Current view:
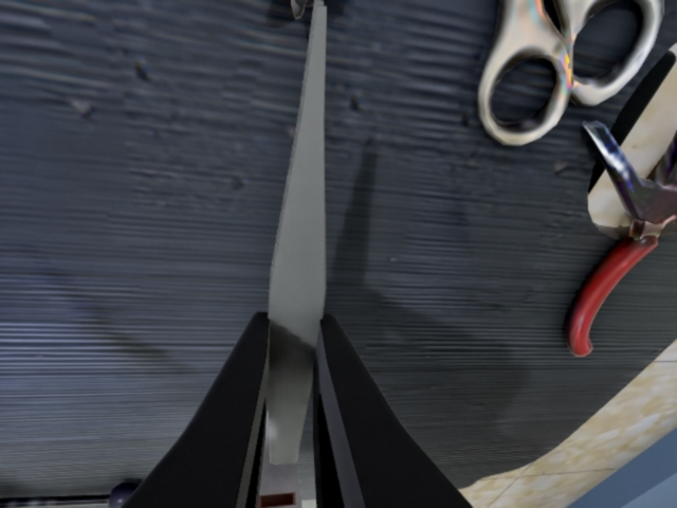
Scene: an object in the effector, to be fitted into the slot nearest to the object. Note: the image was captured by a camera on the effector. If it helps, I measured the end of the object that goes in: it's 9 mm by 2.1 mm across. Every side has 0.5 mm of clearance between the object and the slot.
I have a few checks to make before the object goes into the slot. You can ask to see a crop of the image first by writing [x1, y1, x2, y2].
[210, 368, 350, 508]
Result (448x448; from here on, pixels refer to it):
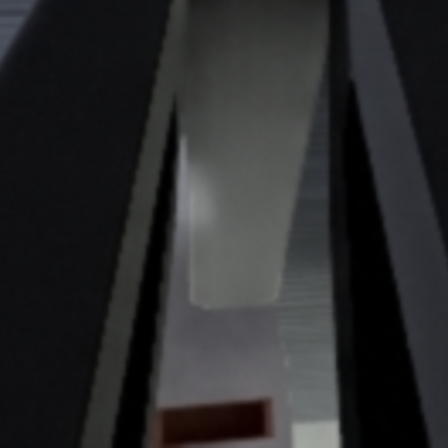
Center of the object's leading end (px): (233, 297)
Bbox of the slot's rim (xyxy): [161, 401, 265, 446]
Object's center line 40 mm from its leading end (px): (252, 46)
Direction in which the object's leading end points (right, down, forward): [-0.12, 0.78, 0.61]
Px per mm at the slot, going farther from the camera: 11.3
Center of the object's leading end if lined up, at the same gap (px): (222, 338)
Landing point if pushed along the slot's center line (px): (224, 383)
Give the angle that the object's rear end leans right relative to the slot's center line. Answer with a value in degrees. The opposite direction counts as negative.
-0.8
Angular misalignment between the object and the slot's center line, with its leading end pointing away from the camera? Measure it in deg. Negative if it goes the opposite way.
0.4
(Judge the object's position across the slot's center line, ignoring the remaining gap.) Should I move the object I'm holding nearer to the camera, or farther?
I should move it nearer.
